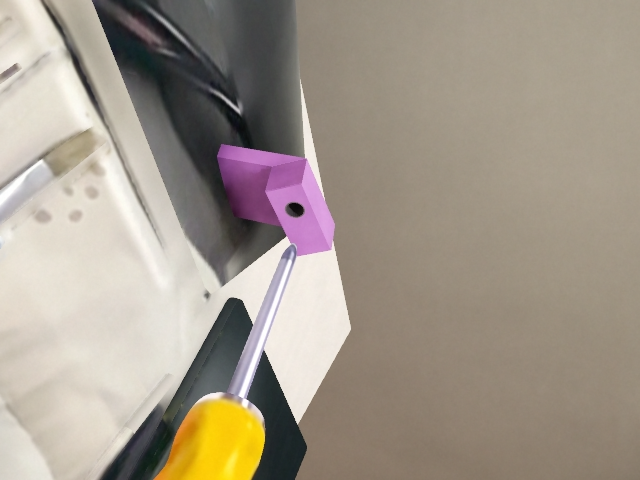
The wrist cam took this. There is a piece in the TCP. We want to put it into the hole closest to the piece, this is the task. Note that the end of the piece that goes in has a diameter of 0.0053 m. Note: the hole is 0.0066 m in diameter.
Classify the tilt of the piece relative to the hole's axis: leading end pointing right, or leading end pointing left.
right
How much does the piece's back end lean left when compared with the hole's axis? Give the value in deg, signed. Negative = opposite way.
6
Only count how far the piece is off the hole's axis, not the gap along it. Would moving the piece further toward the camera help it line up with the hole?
Yes
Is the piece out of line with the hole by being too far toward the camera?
No
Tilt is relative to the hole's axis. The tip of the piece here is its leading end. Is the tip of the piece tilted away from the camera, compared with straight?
Yes
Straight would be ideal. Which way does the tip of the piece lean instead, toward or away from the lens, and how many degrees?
Away from the lens, 9°
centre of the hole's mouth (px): [294, 209]
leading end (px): [293, 245]
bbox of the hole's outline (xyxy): [286, 202, 303, 216]
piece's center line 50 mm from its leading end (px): [258, 334]
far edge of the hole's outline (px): [293, 216]
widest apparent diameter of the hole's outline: 18 px
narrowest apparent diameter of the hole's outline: 14 px
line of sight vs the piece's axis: 35 degrees
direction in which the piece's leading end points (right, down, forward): [0.17, -0.52, 0.83]
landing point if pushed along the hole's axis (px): [298, 224]
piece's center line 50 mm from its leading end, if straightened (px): [271, 355]
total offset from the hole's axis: 7 mm
